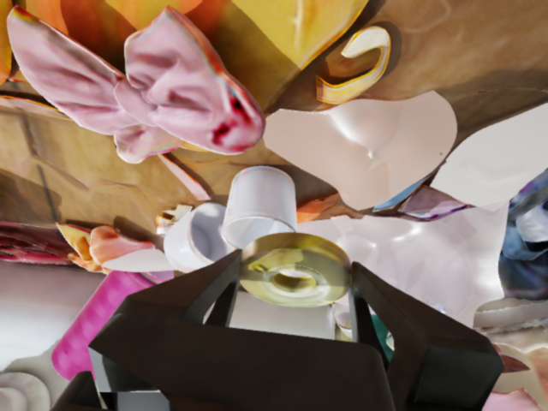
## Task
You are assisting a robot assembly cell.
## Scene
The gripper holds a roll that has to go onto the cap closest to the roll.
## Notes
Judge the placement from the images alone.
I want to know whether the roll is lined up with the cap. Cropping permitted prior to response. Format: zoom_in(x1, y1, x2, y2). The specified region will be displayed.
zoom_in(170, 60, 450, 340)
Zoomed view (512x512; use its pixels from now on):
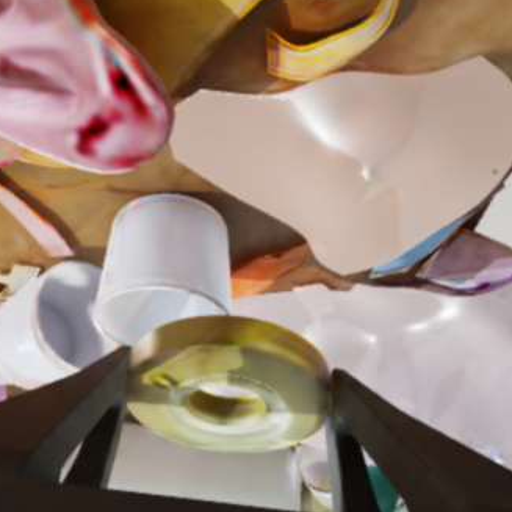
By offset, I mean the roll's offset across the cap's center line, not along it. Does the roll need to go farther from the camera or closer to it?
Farther from the camera, by 3 mm.
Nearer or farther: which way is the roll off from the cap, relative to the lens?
Nearer
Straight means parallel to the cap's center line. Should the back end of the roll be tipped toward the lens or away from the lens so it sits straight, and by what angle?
Away from the lens, 8°
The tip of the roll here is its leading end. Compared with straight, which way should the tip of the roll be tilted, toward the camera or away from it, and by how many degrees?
Toward the camera, 8°
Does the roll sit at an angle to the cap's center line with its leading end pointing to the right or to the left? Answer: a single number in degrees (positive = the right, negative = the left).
+4
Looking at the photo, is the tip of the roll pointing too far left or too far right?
It's pointing too far right.
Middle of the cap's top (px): (163, 324)
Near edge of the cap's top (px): (160, 286)
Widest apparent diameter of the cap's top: 140 px
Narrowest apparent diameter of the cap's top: 68 px
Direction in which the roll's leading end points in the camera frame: [0.11, -0.73, 0.68]
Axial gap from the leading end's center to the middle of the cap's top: 18 mm
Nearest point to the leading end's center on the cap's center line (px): (159, 377)
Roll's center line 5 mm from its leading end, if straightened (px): (228, 393)
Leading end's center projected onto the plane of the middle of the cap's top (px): (227, 322)
